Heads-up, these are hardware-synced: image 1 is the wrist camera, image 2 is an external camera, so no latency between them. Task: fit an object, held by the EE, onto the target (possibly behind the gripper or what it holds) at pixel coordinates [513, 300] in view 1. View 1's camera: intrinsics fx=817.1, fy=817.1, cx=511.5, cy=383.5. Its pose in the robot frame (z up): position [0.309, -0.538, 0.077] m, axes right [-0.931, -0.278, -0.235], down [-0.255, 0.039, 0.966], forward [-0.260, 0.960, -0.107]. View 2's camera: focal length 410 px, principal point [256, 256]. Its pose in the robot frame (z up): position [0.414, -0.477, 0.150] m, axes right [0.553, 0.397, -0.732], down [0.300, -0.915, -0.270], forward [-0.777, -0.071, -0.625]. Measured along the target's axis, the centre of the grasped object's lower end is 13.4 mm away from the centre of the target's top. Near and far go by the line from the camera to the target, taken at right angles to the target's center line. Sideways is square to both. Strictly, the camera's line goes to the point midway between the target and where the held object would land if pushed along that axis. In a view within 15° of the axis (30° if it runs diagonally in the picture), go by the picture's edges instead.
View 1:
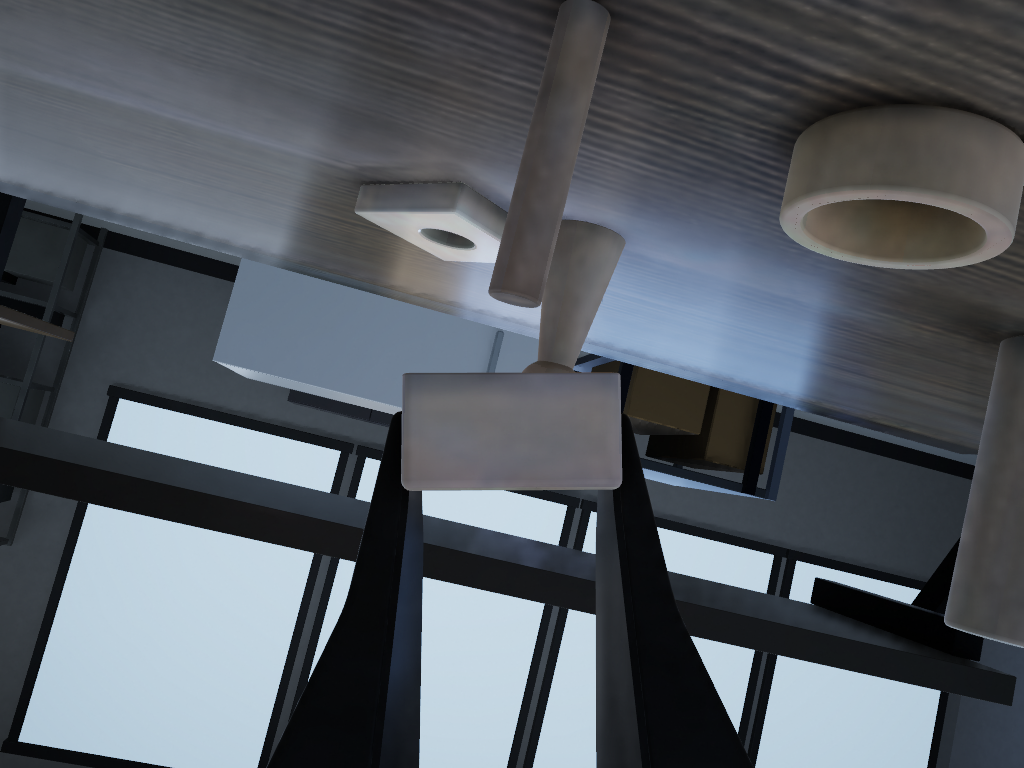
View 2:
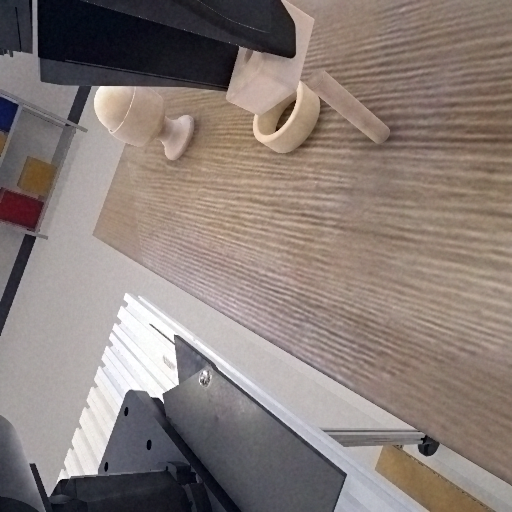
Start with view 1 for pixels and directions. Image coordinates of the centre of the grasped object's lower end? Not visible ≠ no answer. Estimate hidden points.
[510, 382]
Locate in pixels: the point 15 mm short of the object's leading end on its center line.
[510, 482]
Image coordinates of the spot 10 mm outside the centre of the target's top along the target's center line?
[498, 360]
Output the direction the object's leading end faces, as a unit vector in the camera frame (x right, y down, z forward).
[-0.01, -1.00, 0.10]
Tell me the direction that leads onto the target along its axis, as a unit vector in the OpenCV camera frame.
[0.24, -0.97, 0.11]
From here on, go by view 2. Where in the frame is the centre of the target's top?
[315, 78]
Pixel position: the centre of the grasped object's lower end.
[284, 71]
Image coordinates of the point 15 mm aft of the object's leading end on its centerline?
[250, 52]
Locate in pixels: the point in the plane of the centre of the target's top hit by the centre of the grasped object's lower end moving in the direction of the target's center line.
[307, 90]
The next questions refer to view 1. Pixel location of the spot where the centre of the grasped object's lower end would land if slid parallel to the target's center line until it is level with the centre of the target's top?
[531, 298]
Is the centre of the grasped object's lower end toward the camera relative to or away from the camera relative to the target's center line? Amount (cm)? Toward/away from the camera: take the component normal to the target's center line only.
Toward, 0.45 cm
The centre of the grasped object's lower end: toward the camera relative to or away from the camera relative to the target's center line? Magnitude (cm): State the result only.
Toward, 0.45 cm
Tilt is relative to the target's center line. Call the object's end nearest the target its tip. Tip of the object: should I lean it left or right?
Right.
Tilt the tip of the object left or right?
Right
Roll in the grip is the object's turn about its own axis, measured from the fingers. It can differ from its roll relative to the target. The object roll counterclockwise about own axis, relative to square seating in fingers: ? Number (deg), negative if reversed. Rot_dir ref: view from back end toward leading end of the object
-1
